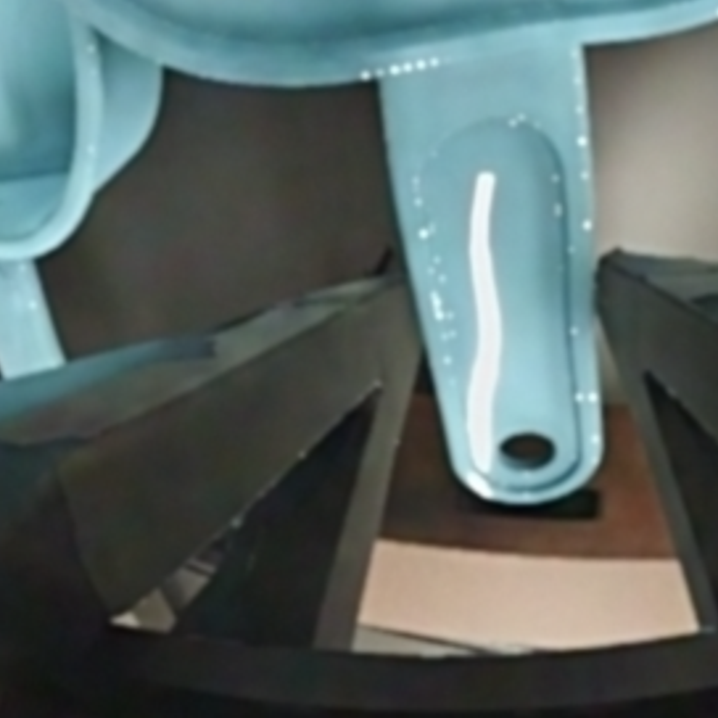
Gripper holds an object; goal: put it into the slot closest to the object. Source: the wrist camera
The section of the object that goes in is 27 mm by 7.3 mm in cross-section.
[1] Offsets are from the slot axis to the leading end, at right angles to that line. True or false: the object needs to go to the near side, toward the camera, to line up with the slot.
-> False
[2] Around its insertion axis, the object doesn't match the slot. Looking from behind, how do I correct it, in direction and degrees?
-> Clockwise by 9°
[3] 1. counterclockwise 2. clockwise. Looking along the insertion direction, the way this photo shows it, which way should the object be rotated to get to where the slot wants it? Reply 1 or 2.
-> 2
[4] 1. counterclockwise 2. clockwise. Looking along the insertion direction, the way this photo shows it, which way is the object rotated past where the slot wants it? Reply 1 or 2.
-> 1
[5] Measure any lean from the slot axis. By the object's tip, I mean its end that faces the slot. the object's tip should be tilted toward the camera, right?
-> no
